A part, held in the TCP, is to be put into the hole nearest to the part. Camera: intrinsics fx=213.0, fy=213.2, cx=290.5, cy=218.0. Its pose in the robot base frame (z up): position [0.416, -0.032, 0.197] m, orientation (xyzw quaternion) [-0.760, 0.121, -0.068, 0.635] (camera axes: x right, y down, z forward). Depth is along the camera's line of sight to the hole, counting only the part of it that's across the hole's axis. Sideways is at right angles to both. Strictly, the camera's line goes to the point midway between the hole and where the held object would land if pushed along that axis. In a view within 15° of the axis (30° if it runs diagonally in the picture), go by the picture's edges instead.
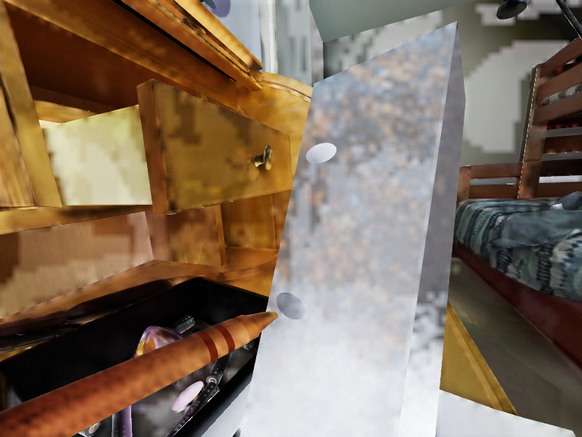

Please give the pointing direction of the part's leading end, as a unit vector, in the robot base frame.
[0.86, 0.50, -0.14]
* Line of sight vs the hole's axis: 42°
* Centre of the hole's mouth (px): [289, 305]
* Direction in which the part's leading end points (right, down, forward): [0.70, -0.02, 0.72]
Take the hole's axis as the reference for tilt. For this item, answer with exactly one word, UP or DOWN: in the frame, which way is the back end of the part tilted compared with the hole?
DOWN
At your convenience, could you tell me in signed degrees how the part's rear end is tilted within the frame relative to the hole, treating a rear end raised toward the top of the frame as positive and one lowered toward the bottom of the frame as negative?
-12°
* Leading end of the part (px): [274, 313]
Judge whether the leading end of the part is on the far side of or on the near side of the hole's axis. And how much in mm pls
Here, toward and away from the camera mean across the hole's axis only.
Far side, 4.5 mm
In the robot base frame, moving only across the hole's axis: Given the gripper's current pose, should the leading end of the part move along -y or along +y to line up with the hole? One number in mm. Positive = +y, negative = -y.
-2.0
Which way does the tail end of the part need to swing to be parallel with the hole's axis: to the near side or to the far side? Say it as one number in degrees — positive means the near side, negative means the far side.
7
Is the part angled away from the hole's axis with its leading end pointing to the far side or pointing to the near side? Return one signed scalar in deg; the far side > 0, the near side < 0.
-7
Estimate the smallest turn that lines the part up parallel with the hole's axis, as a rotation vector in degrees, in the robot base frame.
[-7, 12, 0]
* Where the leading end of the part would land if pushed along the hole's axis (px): [281, 312]
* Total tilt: 14°
